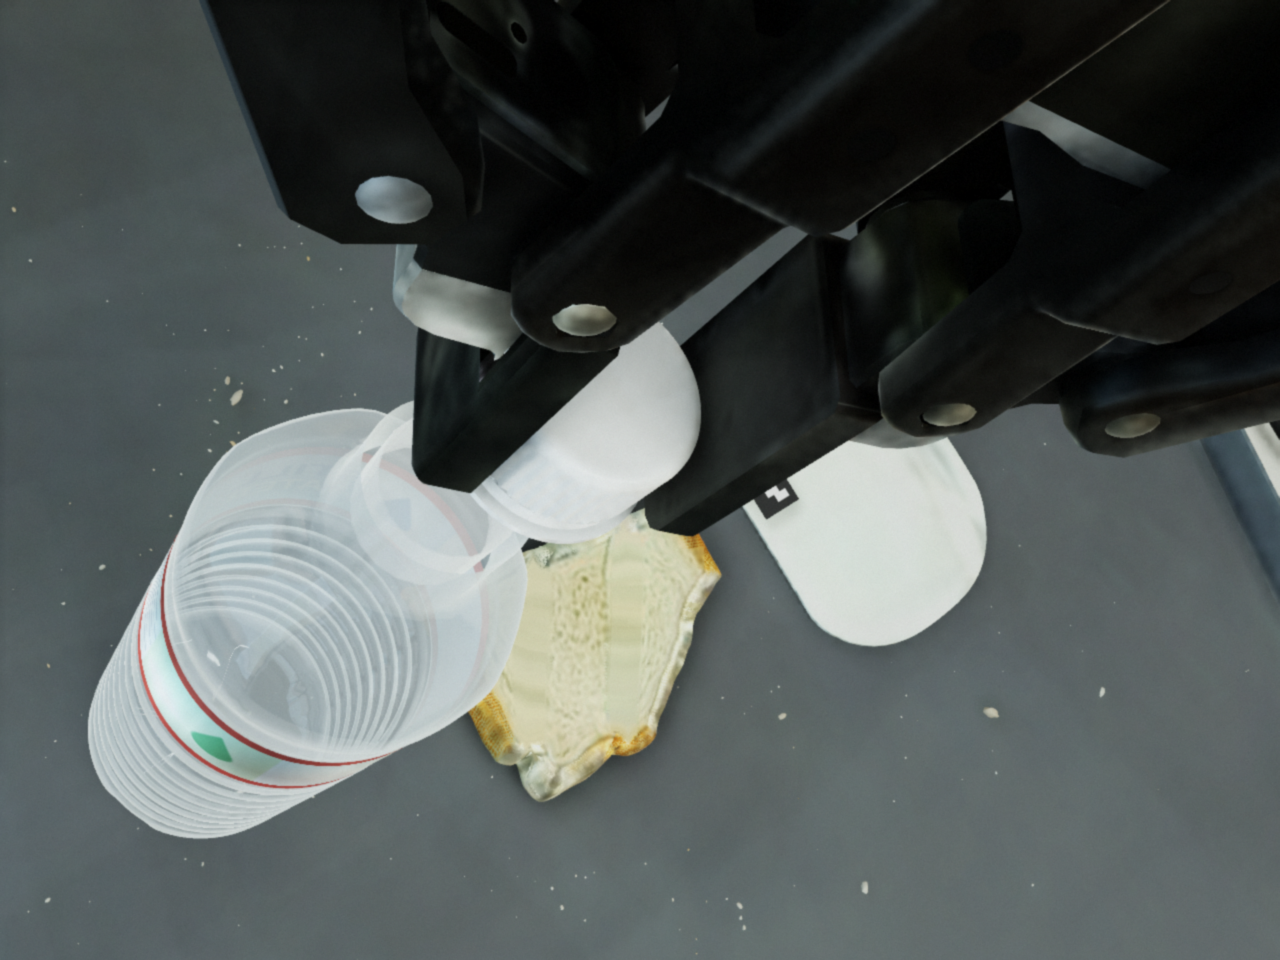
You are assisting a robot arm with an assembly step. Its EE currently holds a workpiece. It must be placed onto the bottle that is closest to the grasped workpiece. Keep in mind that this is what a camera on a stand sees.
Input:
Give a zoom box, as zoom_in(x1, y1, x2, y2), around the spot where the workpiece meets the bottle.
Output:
zoom_in(240, 270, 700, 730)
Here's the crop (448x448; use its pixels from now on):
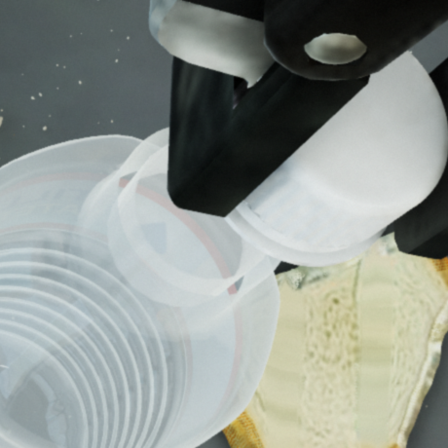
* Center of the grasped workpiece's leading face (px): [298, 165]
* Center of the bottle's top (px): [207, 208]
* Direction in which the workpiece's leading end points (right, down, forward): [-0.50, 0.36, 0.79]
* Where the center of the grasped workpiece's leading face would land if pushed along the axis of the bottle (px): [218, 237]
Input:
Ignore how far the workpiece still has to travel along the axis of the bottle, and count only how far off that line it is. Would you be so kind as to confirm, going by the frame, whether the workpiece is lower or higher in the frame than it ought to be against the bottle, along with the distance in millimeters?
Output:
Lower, 4.3 mm
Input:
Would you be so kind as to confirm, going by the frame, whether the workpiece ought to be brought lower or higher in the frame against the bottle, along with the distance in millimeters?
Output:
Higher, 4.3 mm
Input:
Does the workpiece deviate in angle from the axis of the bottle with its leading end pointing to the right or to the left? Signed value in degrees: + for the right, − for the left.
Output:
-1
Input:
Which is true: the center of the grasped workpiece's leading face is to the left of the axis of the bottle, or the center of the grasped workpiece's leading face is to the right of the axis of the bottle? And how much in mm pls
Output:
Right, 1.9 mm
